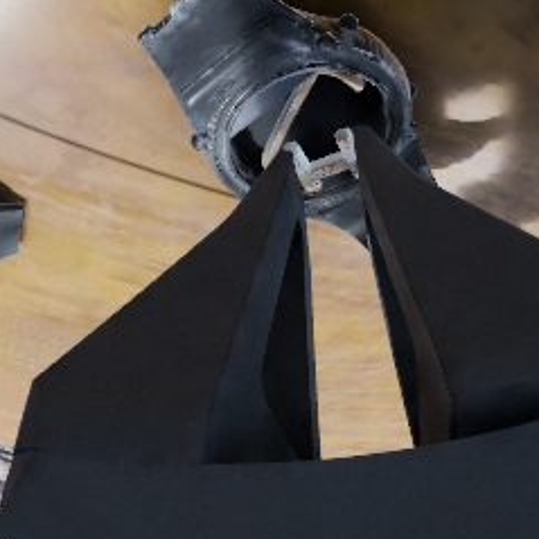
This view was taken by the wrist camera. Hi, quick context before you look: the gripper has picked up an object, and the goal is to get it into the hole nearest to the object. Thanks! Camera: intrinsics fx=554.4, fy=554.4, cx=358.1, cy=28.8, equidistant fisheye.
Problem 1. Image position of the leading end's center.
(327, 155)
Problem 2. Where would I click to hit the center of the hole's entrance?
(313, 141)
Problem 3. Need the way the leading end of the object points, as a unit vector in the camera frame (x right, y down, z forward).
[-0.12, -0.50, 0.86]
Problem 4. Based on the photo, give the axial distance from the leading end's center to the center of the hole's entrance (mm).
5.3
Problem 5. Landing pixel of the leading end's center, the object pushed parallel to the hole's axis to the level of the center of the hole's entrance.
(321, 139)
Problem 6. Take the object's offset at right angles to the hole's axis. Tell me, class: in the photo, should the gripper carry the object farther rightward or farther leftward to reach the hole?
It should carry it farther leftward.
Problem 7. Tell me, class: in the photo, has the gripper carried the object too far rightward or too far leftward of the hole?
It has carried it too far rightward.
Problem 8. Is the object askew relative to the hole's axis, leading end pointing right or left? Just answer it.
Right
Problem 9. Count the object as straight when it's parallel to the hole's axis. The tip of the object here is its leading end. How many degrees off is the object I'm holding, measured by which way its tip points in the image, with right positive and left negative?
9°
